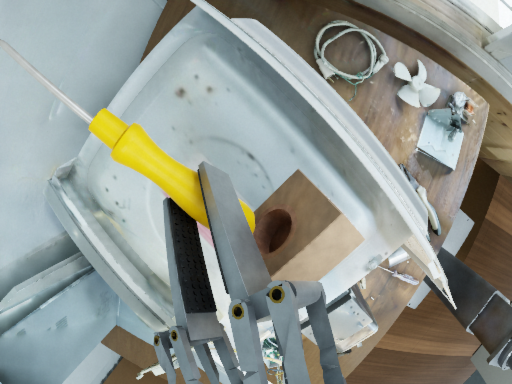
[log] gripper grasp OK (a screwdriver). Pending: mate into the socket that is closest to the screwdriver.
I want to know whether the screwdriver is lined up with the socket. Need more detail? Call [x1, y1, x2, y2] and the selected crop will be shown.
[140, 130, 340, 330]
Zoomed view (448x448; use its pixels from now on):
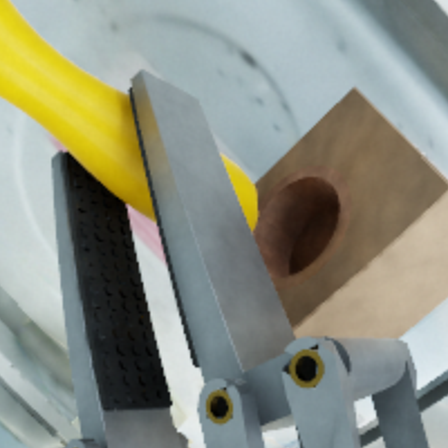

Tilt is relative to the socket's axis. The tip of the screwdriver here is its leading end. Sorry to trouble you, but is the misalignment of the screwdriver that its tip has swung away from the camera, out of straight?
No

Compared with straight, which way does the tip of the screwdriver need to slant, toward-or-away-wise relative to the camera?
Away from the camera

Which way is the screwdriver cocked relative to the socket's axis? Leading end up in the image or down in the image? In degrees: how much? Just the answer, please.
0°

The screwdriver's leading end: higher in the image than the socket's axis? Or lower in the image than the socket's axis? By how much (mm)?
lower, 8.6 mm

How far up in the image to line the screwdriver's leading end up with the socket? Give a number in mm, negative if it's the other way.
8.6

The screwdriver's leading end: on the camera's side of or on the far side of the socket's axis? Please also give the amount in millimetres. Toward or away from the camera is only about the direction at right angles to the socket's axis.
far side, 16.3 mm

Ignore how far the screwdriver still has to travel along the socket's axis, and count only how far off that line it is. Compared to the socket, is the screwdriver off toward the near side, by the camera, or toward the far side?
Toward the far side, 16.3 mm.
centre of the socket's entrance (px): [293, 225]
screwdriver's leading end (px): [241, 224]
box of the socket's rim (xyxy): [251, 176, 339, 277]
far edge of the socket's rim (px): [264, 207]
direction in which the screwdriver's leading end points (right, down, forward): [0.68, 0.54, 0.50]
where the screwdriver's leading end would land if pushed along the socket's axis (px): [250, 230]
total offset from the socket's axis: 18.4 mm
